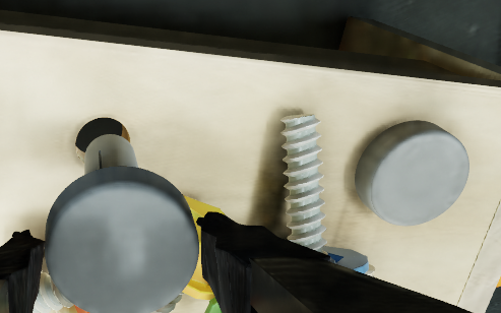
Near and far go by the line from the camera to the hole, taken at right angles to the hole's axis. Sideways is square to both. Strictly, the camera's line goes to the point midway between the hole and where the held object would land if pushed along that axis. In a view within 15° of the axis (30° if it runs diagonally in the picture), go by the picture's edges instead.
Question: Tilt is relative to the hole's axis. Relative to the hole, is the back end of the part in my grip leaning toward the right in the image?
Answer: No
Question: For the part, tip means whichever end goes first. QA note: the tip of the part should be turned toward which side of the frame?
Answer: Left
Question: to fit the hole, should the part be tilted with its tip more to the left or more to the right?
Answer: left
